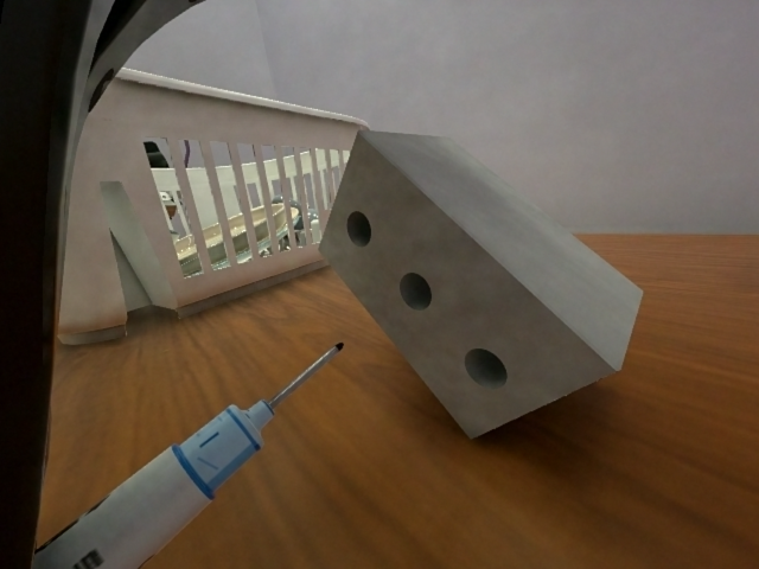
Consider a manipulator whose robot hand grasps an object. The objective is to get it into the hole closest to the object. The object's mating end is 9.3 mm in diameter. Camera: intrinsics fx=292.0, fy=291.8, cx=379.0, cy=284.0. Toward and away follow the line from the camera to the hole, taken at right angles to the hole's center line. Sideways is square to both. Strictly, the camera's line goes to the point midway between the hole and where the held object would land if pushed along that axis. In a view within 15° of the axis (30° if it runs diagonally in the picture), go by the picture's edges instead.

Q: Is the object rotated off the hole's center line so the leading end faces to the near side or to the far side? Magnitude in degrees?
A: 6° to the near side
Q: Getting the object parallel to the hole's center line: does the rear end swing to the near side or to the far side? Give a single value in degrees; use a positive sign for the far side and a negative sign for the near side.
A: -6
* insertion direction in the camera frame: [0.69, -0.29, 0.66]
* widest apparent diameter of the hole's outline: 40 px
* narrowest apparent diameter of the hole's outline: 29 px
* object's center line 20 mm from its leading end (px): x=265, y=409
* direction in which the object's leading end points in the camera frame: [0.64, -0.49, 0.60]
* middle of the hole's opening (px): x=414, y=291
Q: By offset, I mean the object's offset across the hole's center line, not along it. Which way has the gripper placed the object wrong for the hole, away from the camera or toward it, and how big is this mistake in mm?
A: Away from the camera, 2.5 mm.
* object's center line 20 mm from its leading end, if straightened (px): x=256, y=391
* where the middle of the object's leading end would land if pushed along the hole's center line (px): x=414, y=304
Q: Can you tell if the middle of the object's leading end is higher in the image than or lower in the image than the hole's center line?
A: lower
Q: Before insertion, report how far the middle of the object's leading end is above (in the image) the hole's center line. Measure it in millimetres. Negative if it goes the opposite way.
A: -3.0
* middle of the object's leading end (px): x=342, y=343
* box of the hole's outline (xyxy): [399, 272, 431, 310]
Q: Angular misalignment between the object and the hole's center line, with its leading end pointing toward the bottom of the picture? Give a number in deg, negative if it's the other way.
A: -11
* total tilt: 12°
